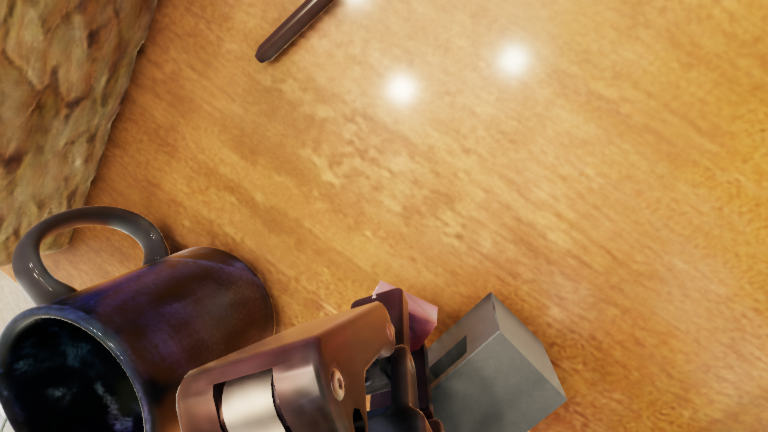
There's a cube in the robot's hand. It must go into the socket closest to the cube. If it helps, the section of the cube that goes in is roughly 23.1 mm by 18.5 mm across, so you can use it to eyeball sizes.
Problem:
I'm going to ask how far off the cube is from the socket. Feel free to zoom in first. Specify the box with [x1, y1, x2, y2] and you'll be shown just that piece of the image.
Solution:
[390, 272, 550, 432]
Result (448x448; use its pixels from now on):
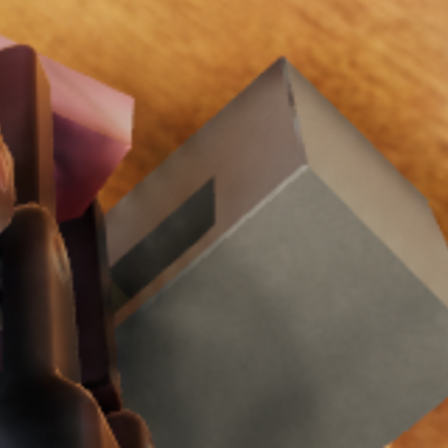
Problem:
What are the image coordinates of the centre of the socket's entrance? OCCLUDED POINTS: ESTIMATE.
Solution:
(156, 251)
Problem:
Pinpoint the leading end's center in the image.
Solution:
(89, 181)
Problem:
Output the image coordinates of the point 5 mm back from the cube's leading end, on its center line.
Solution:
(60, 163)
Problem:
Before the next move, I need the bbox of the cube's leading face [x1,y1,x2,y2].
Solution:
[41, 98, 133, 271]
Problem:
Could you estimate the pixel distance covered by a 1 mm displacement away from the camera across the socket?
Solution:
1.8
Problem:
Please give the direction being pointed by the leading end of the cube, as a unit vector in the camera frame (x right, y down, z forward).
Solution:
[0.84, 0.54, -0.02]
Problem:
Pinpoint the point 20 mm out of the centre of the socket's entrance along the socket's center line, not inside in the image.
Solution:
(62, 154)
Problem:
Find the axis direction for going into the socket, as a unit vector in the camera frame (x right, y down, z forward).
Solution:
[0.70, 0.71, -0.05]
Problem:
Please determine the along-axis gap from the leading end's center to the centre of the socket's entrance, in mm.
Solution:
14.9 mm
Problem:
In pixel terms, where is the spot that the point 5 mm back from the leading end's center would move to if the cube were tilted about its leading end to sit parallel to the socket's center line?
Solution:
(65, 157)
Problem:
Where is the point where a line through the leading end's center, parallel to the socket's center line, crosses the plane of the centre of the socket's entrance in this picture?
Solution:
(160, 255)
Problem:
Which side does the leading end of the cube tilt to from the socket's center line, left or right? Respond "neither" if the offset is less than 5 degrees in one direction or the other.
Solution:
right
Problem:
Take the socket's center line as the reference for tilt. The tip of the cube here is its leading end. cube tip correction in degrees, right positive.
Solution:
-13
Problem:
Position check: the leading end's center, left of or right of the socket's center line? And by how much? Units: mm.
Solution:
right, 0.1 mm
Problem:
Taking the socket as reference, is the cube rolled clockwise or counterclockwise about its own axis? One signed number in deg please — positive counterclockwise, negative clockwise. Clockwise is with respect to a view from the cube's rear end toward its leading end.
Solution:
-2
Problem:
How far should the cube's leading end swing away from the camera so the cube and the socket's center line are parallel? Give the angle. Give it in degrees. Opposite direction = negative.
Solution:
0
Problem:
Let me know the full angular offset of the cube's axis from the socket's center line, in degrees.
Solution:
13 degrees
